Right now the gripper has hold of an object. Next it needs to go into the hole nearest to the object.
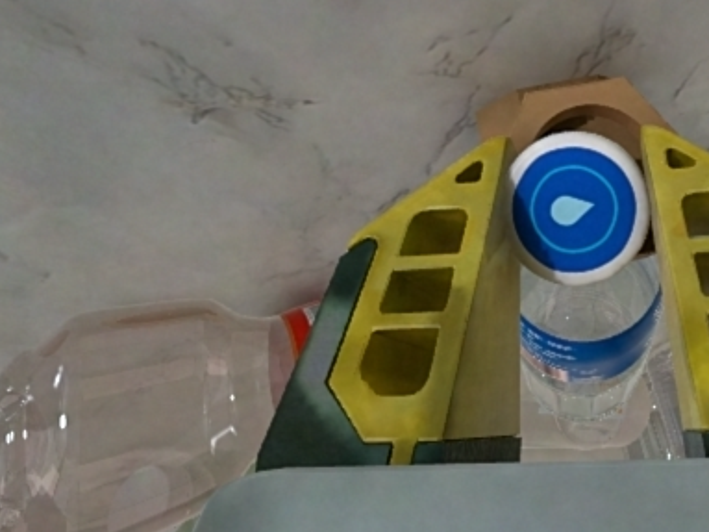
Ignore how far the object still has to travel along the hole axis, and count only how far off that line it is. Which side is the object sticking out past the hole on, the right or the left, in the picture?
left
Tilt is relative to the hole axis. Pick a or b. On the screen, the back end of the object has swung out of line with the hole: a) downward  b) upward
a
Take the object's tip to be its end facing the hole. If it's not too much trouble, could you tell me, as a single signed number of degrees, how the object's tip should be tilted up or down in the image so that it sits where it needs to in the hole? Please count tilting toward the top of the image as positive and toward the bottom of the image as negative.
-15°
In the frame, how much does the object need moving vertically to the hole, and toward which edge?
10.3 mm, toward the top edge
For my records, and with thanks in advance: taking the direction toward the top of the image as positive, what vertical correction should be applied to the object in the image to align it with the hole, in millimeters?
+10.3 mm
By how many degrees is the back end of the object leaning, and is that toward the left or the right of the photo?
8°, toward the left.
